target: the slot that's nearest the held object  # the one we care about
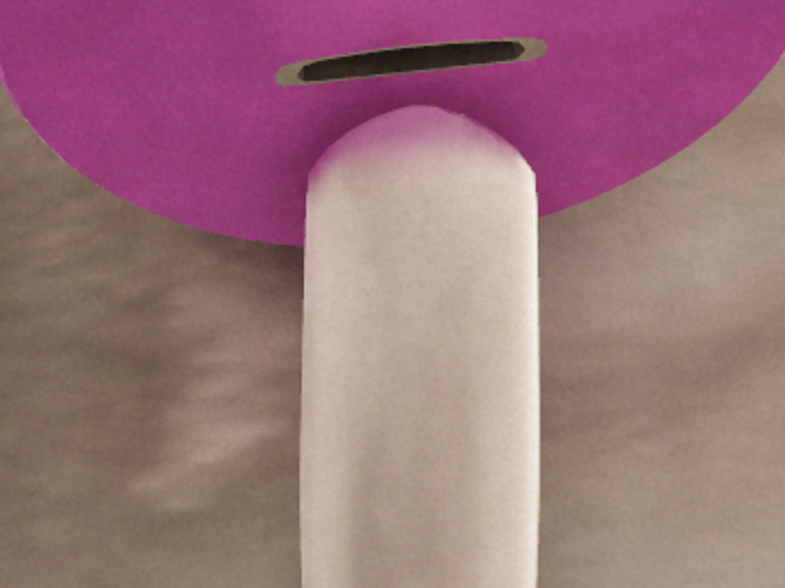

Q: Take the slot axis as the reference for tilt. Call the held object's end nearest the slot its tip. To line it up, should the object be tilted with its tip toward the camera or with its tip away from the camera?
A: Tilt it 11° with its tip away from the camera.
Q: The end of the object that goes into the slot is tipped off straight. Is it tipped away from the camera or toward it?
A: toward
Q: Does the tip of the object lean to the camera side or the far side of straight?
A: It leans to the camera side, by 11°.
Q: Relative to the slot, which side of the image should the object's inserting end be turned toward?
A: Left
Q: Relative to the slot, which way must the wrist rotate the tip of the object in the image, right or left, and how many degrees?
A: Left, 7 degrees
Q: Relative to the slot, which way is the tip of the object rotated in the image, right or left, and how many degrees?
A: Right, 7 degrees
